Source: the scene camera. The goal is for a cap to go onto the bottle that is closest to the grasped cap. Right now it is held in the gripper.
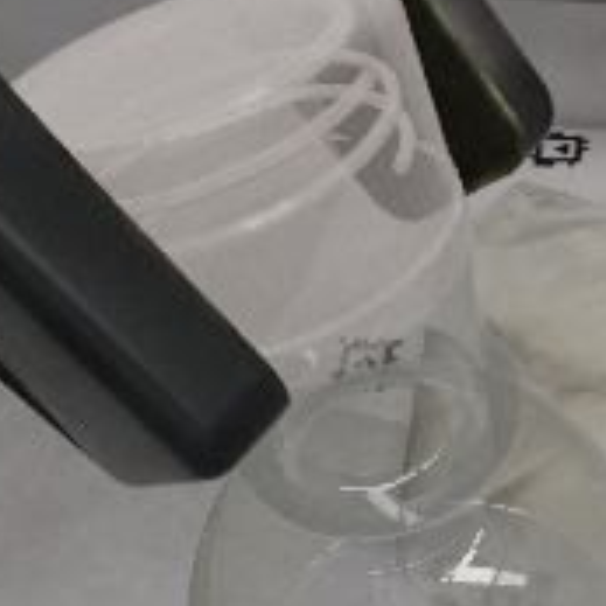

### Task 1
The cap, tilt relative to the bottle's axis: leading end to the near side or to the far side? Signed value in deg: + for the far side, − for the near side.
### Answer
-7

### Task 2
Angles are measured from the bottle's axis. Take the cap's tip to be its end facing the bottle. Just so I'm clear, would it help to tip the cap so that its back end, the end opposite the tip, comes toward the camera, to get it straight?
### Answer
Yes

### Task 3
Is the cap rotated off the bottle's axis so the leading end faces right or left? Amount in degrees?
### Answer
Right, 8 deg

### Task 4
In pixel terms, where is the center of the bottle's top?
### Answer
[375, 393]

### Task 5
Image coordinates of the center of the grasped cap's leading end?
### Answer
[296, 266]

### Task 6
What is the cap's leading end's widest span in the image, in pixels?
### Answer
377 px

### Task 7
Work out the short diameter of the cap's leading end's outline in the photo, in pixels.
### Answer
194 px

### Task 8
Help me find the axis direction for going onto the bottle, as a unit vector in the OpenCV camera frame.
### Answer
[0.05, 0.69, 0.72]

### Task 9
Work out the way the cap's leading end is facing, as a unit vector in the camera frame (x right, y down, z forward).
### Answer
[0.22, 0.72, 0.66]

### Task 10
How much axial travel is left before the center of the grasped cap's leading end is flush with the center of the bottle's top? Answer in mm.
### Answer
19.9 mm

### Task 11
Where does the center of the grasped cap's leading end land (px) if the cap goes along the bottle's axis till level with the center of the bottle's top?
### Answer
[343, 411]
